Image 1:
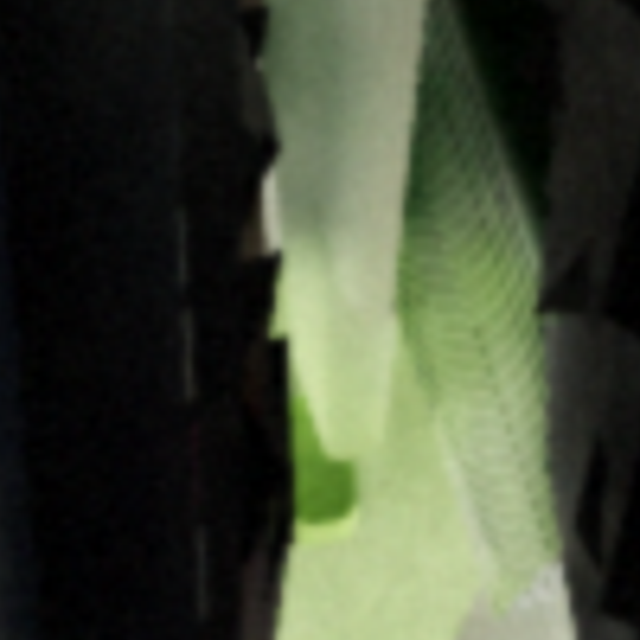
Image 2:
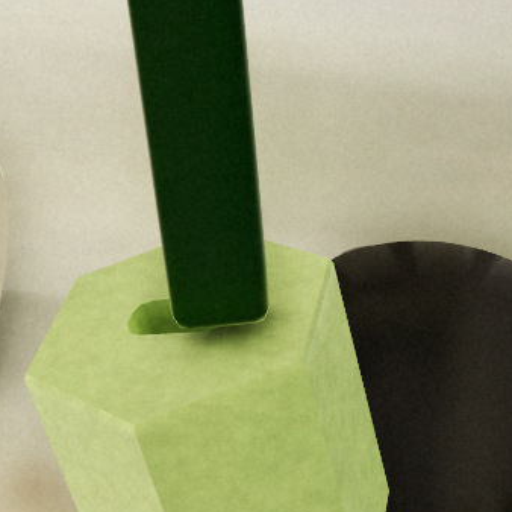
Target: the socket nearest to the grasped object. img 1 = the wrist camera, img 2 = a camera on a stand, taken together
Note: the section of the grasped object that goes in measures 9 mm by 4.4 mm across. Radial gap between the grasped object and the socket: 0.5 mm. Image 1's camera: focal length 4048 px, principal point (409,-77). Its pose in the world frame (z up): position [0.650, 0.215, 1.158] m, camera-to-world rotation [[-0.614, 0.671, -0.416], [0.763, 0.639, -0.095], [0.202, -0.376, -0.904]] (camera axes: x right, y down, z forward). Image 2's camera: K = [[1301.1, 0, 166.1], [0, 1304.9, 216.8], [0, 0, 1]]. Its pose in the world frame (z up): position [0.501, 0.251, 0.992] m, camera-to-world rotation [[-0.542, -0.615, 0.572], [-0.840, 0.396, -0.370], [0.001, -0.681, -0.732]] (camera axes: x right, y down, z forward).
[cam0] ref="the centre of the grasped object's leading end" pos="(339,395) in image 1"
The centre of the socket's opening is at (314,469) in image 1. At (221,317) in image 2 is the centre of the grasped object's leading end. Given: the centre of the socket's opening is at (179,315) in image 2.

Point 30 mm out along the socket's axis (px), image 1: (307,512)
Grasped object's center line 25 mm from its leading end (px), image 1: (338,356)
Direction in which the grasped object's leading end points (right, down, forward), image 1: [-0.02, 0.21, 0.98]
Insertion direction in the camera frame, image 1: [-0.01, 0.05, 1.00]
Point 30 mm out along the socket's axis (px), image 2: (86,27)
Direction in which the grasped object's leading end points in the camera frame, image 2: [0.11, 0.83, 0.55]
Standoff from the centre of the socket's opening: 0.9 mm
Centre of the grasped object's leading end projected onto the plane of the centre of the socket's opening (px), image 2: (223,325)
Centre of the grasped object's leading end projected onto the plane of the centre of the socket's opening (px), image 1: (339,394)
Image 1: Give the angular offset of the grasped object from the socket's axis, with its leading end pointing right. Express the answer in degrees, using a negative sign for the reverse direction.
0
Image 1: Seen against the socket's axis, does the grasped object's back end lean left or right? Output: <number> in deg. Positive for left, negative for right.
0
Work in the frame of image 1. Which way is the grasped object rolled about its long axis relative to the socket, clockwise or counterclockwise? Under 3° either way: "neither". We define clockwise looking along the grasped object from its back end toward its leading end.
Counterclockwise
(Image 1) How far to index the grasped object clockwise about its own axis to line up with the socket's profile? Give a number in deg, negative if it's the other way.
15
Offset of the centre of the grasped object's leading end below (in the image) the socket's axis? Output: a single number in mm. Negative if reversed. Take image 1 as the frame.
-5.0
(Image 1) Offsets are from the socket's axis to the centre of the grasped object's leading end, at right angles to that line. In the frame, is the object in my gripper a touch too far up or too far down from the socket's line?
up
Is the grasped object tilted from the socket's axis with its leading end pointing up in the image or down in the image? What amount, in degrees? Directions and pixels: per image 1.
9° down
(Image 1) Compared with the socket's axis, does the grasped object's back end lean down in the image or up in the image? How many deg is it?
9° up
